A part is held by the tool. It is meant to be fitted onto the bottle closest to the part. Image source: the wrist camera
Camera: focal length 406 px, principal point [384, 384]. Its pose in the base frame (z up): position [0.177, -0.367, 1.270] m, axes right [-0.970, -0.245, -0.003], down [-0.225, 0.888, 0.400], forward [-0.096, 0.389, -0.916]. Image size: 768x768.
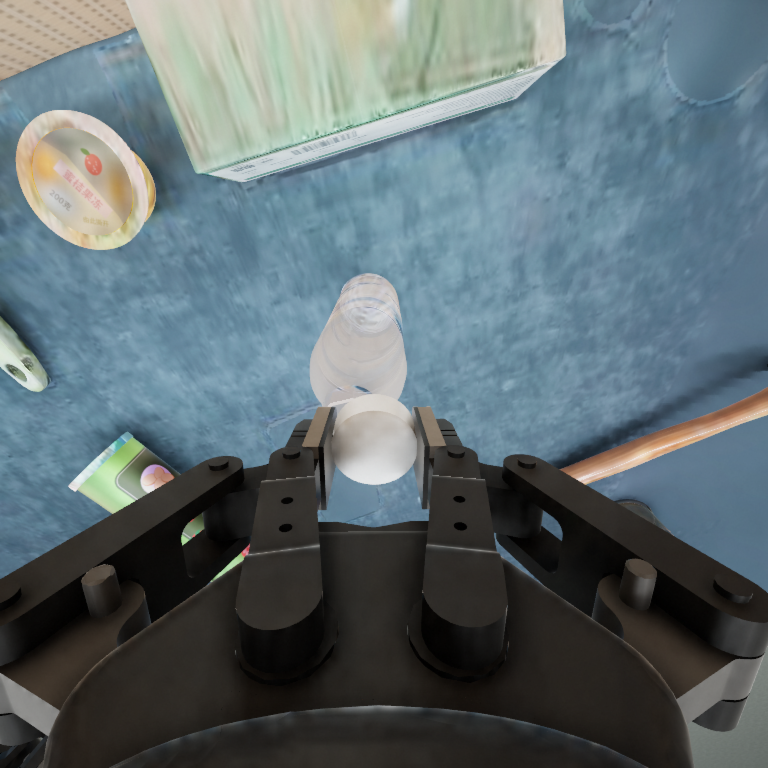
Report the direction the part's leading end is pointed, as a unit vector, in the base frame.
[0.02, 0.00, -1.00]

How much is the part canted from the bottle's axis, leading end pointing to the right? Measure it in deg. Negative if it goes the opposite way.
-1

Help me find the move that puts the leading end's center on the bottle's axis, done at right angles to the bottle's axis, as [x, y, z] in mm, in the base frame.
[9.1, 8.2, 0.0]

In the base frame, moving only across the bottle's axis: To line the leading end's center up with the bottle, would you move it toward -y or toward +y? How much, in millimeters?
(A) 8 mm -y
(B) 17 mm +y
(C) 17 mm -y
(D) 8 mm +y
D

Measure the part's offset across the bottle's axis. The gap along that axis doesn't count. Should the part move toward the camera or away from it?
away

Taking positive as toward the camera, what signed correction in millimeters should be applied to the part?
-7 mm

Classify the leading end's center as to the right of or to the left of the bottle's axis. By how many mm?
right, 10 mm

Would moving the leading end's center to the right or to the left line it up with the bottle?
left
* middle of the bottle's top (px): [349, 425]
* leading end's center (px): [374, 430]
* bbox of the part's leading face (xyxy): [334, 394, 414, 463]
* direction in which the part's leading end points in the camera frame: [-0.02, -0.40, 0.91]
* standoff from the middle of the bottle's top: 14 mm
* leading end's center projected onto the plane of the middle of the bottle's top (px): [375, 412]
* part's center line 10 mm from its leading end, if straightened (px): [373, 444]
